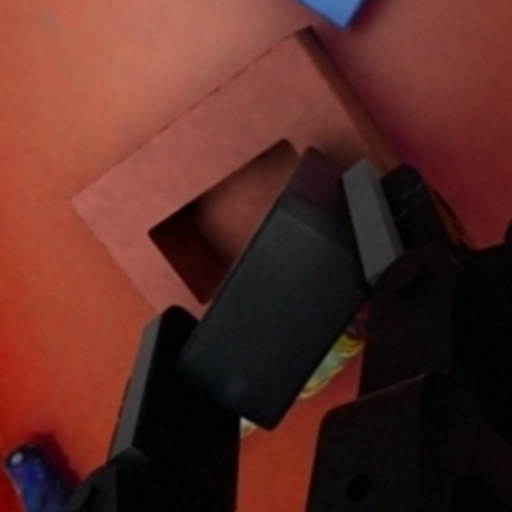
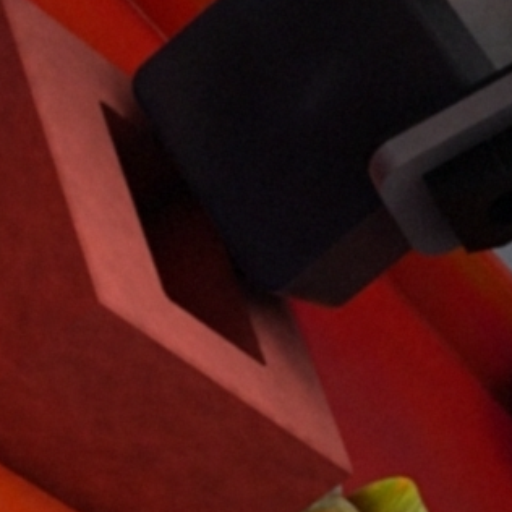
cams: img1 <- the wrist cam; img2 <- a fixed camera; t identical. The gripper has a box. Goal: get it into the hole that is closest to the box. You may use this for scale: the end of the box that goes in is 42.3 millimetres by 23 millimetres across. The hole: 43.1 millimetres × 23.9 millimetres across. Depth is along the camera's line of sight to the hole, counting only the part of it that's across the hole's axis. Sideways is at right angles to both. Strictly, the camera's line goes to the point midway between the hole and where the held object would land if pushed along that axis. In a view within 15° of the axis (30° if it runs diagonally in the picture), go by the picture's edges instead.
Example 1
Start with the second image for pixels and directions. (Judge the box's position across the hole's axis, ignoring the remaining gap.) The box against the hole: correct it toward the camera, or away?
toward the camera
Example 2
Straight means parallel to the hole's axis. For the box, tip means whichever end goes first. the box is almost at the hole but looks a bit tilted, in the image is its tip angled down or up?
its tip is angled down.
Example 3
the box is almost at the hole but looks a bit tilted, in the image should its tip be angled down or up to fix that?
its tip should be angled up.
